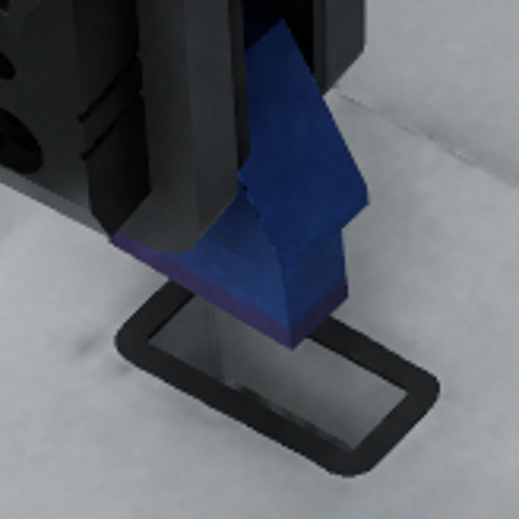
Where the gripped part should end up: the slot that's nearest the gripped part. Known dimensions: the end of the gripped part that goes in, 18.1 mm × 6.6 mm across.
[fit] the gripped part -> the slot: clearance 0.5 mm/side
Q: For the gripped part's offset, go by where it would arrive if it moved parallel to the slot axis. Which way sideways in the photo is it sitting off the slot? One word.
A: left

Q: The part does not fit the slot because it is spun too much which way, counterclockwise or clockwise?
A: clockwise

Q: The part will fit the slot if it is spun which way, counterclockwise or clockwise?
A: counterclockwise

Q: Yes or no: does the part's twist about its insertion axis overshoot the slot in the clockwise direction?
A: Yes

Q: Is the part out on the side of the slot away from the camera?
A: Yes
